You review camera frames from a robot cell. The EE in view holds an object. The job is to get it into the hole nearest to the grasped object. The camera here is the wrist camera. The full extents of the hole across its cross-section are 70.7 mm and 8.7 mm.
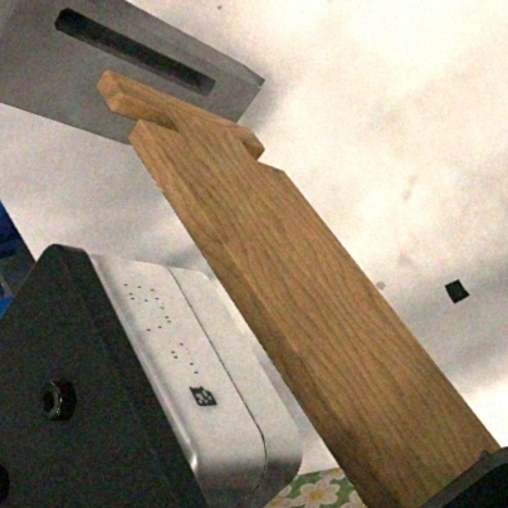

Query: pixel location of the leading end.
x=181, y=109

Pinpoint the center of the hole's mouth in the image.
x=143, y=57

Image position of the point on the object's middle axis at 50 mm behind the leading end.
x=248, y=202

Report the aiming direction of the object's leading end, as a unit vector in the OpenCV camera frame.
[-0.53, -0.74, 0.42]

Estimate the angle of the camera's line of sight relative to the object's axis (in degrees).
44.9 degrees

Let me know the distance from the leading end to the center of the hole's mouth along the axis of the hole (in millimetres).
33 mm

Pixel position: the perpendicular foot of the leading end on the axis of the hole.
x=177, y=108

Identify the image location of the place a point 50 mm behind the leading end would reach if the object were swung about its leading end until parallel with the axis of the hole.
x=241, y=201

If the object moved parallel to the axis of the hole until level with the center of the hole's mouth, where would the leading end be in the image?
x=147, y=59

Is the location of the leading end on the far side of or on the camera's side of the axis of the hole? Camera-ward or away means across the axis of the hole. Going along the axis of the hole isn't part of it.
Far side

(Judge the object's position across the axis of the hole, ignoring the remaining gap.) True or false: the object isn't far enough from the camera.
False

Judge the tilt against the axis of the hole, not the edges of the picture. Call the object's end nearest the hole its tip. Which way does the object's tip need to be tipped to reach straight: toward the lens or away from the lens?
Away from the lens, by 3.1°.

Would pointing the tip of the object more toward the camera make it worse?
Yes

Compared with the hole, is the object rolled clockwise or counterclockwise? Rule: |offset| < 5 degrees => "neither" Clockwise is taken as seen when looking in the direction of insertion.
neither

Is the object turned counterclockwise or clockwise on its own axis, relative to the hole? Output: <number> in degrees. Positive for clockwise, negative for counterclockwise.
1.0

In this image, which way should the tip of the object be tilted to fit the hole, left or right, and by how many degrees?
Right, 1.9 degrees

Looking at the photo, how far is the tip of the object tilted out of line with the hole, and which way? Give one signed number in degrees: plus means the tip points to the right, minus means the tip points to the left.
-1.9°
